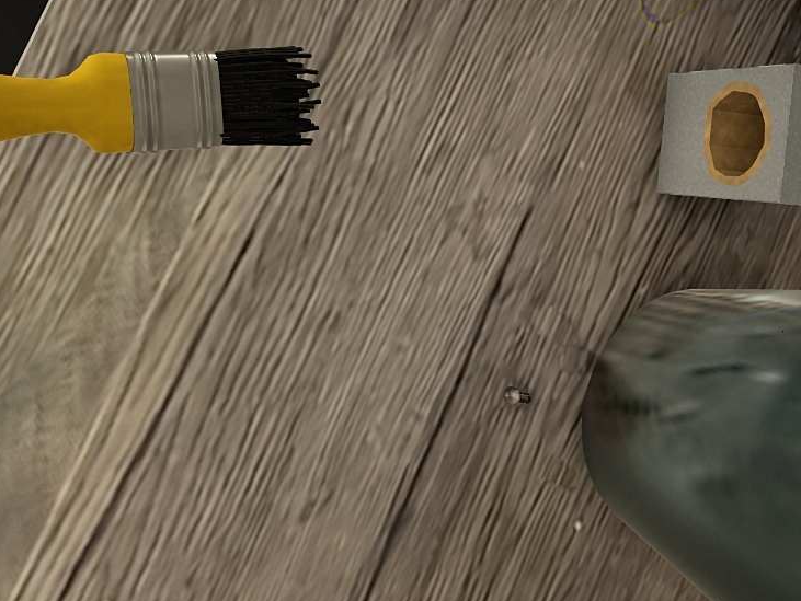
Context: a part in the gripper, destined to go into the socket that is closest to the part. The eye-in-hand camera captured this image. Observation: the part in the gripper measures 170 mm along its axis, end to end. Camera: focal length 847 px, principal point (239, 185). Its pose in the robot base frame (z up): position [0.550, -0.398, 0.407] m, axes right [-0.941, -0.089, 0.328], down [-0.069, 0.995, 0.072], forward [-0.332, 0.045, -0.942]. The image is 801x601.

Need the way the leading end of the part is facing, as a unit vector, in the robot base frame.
[-0.97, -0.14, -0.21]

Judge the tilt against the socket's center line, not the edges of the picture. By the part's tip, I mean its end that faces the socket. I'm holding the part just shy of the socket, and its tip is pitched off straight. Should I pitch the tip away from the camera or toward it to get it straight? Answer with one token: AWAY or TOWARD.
TOWARD

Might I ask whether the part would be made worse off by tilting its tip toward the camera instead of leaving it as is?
No

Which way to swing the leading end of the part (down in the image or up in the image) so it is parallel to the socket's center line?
Down

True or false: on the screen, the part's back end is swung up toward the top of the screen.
False

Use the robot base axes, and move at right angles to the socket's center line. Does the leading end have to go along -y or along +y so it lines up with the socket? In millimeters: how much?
4 mm -y

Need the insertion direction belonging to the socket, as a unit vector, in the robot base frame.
[-1.00, 0.00, 0.00]

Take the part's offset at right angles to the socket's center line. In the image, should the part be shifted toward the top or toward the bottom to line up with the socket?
Toward the top

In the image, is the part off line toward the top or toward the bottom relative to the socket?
Toward the bottom

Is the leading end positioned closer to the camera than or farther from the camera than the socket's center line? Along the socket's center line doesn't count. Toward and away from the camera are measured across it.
Closer

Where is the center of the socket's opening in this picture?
(736, 133)

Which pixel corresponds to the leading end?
(305, 95)

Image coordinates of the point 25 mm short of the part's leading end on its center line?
(231, 98)

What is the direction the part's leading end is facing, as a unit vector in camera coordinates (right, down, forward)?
[0.85, -0.09, 0.51]

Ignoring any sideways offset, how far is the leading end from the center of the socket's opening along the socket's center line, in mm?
173 mm

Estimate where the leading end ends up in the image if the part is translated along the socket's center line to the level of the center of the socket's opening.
(744, 145)

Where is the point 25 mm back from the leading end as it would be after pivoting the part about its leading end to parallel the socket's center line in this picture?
(224, 85)

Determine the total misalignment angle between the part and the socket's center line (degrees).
15
